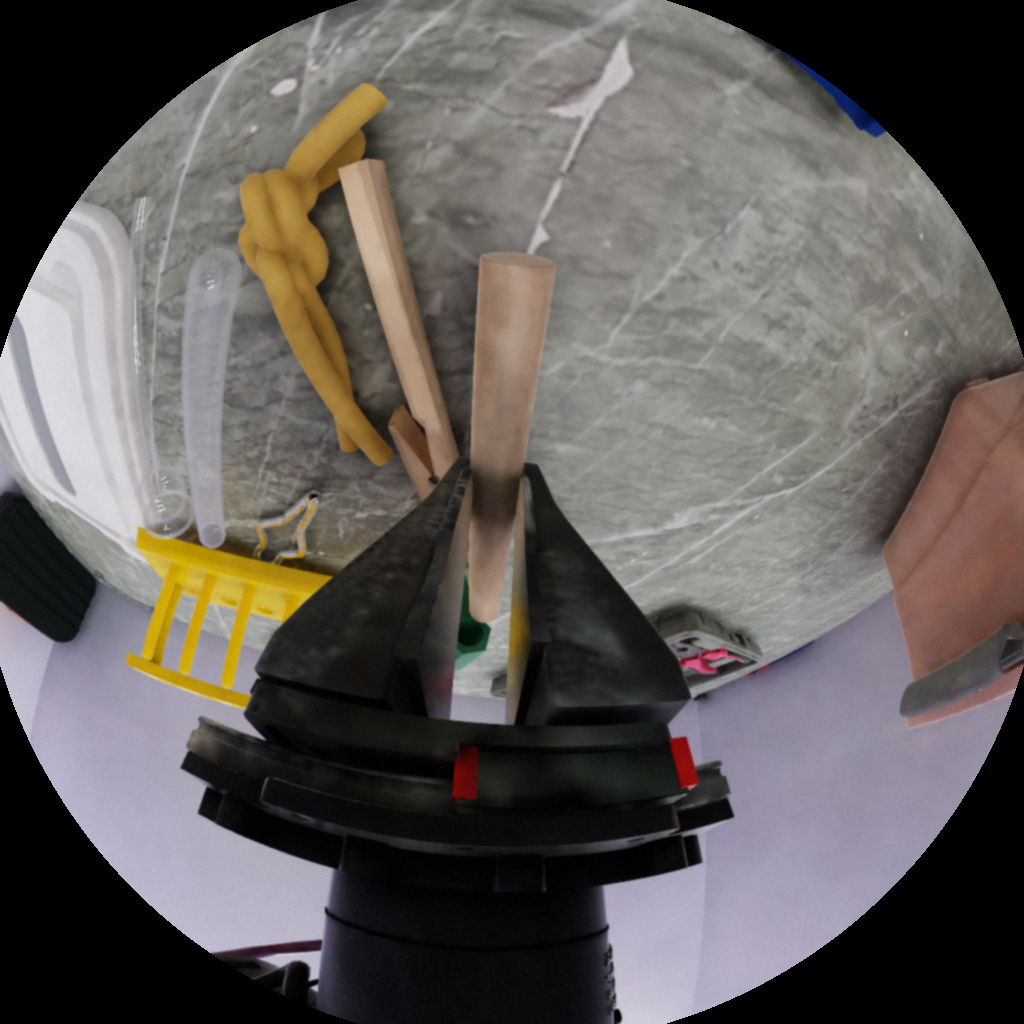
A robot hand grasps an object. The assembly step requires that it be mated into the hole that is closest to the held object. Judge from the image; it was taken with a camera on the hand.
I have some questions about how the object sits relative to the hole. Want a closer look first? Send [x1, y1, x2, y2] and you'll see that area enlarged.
[410, 530, 560, 680]
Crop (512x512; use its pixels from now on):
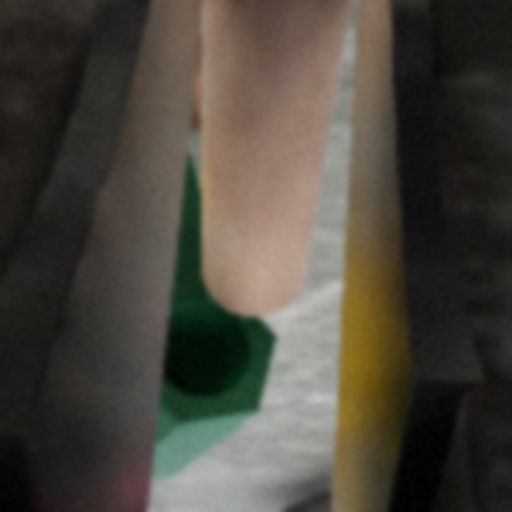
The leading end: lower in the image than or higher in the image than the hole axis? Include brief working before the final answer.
Leading end at (253, 269), hole at (201, 347)
Gap along the axis ≈ 14.1 mm
Pushed straight in, it lands at (221, 304)
Its miss has a component of 46.8 px toward the top of the picture
Scale that way ≈ 6.15 px/mm
Offset = 46.8 / 6.15 = 7.6 mm
Answer: Higher
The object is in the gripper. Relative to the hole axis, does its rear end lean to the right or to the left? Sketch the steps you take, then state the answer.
Leading end at (253, 269)
50 mm back along its center line: (269, 78)
If it were straight, that would be at (411, 99)
The difference has a component of 136.3 px to the left
At about 8.63 px/mm, that's 136.3 / 8.63 = 15.8 mm
Its rear end leans asin(15.8 / 50) = 18° that way, so its leading end points to the right
Answer: Left
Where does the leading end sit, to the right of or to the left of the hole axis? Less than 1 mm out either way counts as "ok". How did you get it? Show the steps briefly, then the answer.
Leading end at (253, 269), hole at (201, 347)
Gap along the axis ≈ 14.1 mm
Pushed straight in, it lands at (221, 304)
Its miss has a component of 18.0 px to the right
Scale that way ≈ 6.45 px/mm
Offset = 18.0 / 6.45 = 2.8 mm
Answer: Right
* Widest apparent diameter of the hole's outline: 105 px
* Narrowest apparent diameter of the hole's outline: 92 px
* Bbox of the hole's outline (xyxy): [150, 299, 250, 397]
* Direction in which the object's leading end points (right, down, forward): [-0.10, 0.64, 0.77]
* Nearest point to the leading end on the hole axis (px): (232, 315)
